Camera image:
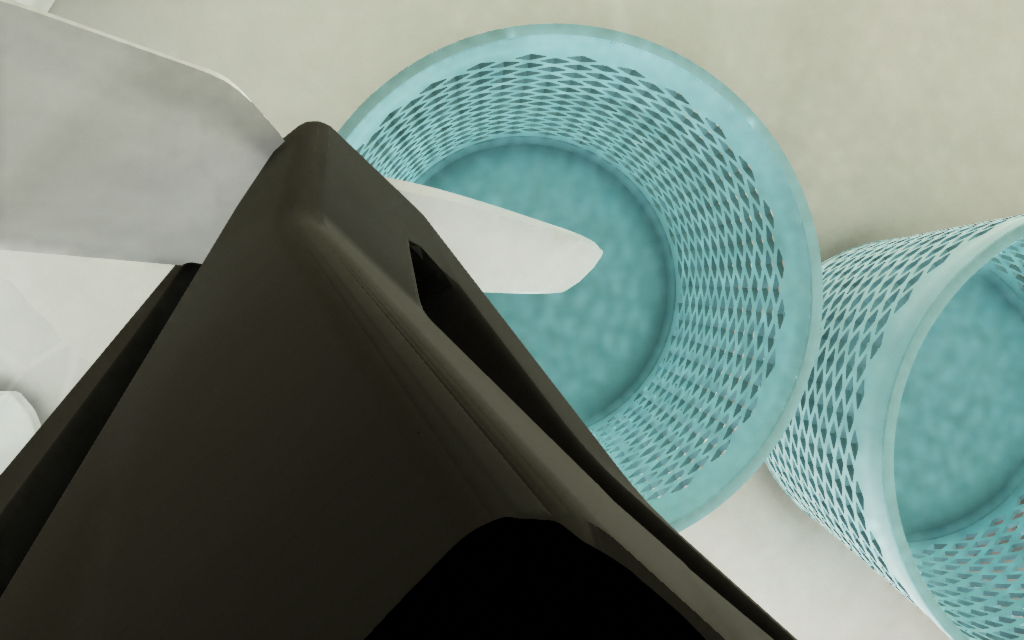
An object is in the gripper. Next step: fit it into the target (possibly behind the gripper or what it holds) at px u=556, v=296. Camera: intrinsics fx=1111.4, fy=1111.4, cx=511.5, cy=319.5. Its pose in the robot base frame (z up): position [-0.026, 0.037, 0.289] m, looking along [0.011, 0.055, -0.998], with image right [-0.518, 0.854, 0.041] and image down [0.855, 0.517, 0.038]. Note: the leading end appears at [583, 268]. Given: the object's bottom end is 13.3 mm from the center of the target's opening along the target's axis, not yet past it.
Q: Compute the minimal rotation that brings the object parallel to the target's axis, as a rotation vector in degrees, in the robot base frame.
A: [-21, -9, 0]
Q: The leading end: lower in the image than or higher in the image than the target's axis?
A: Higher
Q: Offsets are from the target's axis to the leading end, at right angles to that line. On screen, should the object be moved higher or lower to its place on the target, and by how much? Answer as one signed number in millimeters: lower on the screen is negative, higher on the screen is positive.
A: -4.5 mm
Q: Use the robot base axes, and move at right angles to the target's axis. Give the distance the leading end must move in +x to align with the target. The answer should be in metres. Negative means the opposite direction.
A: 0.0055
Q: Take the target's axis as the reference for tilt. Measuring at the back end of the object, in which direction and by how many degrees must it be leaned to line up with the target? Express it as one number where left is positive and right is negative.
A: -23°
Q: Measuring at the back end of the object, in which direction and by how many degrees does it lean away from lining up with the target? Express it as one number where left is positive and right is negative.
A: +23°
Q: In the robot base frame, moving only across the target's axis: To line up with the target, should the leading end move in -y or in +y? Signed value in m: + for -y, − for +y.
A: 0.0004
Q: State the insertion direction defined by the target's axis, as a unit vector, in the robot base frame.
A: [0.00, 0.00, -1.00]
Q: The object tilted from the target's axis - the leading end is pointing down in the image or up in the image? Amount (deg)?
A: Down, 3°
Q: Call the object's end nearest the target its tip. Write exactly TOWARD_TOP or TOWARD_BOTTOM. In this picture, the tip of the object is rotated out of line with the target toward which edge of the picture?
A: TOWARD_BOTTOM
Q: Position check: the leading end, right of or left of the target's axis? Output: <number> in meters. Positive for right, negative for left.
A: 0.0032
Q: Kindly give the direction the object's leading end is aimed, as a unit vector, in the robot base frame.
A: [-0.16, 0.36, -0.92]
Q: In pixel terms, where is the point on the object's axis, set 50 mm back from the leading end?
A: [458, 243]
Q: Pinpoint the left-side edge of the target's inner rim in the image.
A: [294, 296]
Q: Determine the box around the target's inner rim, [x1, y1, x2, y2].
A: [296, 35, 812, 553]
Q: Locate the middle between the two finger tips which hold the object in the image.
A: [303, 235]
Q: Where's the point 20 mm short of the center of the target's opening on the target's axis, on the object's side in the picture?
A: [566, 298]
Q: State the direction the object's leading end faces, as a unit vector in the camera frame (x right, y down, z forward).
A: [0.35, 0.01, 0.94]
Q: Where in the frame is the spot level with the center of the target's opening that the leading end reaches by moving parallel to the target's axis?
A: [575, 269]
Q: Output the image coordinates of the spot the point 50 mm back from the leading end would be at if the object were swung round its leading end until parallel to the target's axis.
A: [630, 265]
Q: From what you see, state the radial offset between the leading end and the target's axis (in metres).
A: 0.0055 m
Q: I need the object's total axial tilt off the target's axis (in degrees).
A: 23°
